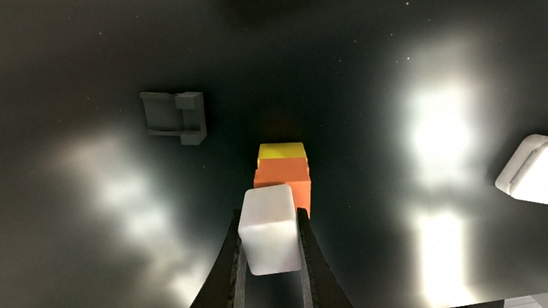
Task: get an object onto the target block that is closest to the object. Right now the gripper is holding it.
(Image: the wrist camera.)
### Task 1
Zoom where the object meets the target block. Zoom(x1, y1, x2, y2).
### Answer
zoom(210, 140, 360, 290)
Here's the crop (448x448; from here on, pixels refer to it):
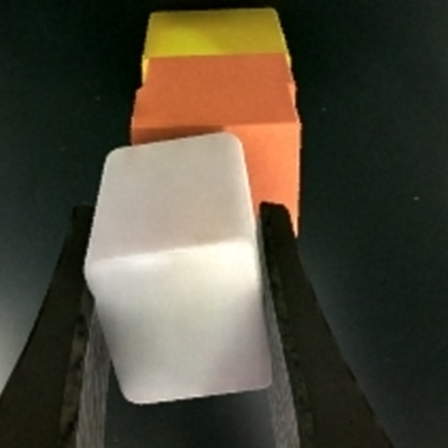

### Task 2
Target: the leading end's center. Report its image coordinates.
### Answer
(185, 205)

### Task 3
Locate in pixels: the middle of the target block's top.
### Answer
(217, 198)

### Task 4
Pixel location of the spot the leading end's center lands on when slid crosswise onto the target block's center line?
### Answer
(217, 206)

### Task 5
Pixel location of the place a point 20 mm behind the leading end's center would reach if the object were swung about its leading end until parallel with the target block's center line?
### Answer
(183, 278)

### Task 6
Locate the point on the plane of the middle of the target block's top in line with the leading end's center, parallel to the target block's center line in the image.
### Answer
(185, 197)

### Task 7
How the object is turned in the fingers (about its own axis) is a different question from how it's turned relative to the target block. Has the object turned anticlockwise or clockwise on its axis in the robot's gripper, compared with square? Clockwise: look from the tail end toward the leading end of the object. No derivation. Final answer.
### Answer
anticlockwise

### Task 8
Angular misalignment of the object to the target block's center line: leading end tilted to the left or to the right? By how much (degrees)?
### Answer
left, 1°

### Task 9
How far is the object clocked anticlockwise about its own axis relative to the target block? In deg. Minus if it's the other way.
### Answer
8

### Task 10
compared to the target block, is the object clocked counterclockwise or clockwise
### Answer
counterclockwise
